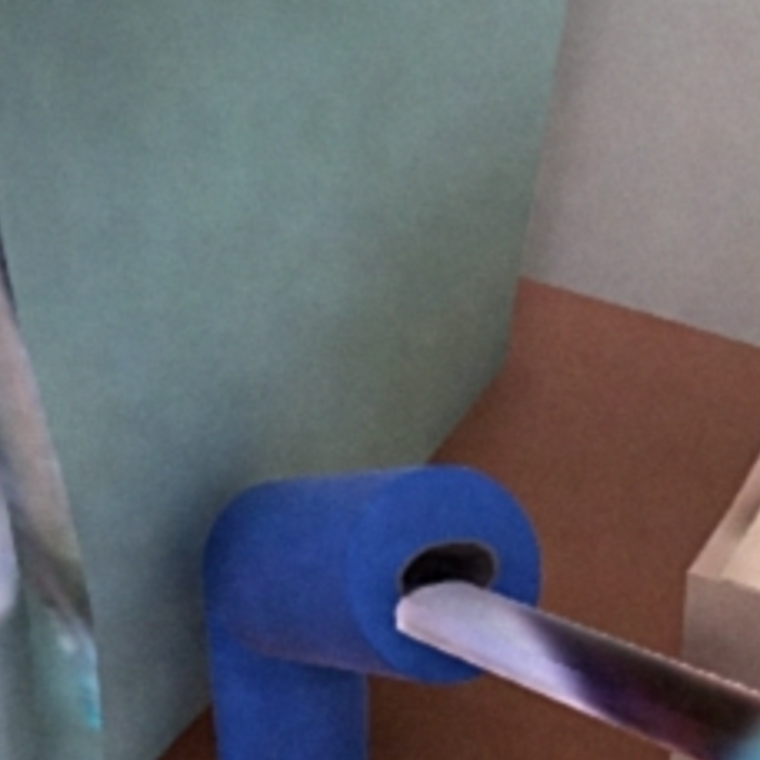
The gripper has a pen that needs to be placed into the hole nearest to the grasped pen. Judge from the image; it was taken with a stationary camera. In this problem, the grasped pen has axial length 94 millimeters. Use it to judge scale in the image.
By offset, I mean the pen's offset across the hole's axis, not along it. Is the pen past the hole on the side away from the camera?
No
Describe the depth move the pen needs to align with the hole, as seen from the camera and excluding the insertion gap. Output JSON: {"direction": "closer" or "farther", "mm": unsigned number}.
{"direction": "farther", "mm": 3.1}
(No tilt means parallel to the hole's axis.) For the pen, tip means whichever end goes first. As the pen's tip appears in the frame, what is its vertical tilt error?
Tip tilted up
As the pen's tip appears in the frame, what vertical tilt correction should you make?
Tip tilted down
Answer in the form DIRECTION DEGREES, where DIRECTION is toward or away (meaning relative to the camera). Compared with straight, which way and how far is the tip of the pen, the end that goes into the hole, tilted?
toward 11
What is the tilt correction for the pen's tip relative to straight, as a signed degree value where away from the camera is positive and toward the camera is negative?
+11°
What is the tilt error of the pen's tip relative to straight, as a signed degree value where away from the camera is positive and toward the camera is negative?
-11°
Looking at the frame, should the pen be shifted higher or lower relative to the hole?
Higher
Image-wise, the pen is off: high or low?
Low
